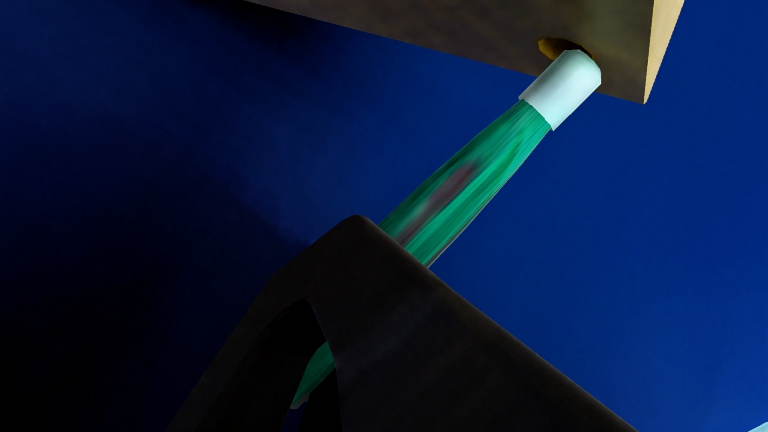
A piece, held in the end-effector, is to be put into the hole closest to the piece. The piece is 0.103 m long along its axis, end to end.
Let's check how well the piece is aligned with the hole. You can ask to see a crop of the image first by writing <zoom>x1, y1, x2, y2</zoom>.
<zoom>330, 0, 710, 380</zoom>
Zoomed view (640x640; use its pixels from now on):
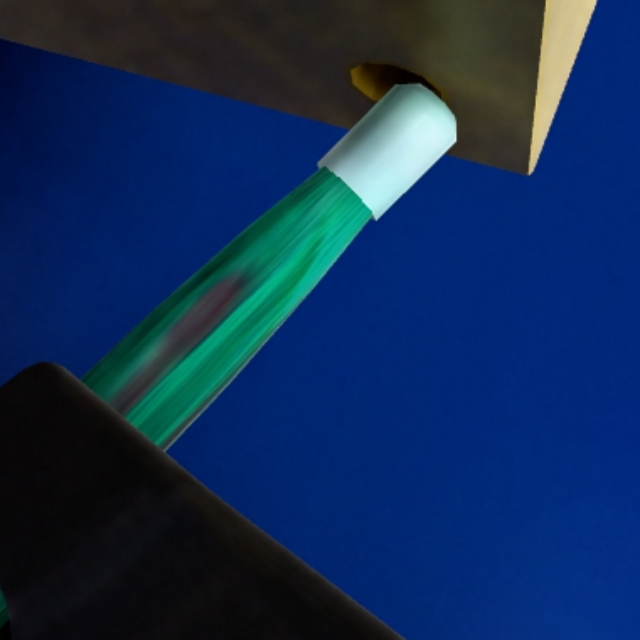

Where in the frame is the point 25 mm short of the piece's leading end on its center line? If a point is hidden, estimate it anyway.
x=168, y=368

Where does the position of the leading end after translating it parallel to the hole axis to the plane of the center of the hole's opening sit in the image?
x=447, y=75

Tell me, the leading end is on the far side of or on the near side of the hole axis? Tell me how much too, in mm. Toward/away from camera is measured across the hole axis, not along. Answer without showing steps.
near side, 4.4 mm

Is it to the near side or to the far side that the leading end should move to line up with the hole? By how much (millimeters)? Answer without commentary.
far side, 4.4 mm

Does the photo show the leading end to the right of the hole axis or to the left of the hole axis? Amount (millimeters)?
right, 2.9 mm

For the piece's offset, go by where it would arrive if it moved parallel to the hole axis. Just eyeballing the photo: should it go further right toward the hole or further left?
It should go further left.

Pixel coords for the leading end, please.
x=437, y=101

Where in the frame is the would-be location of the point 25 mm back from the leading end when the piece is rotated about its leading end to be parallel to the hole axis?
x=300, y=451

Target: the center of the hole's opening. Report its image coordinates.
x=396, y=88

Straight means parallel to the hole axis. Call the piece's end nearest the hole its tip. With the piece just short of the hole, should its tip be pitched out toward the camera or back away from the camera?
Back away from the camera

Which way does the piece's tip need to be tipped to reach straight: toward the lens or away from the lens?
Away from the lens, by 10°.

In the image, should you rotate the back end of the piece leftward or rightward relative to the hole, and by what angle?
Rightward, 24°

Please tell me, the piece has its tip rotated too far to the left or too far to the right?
Too far to the right.
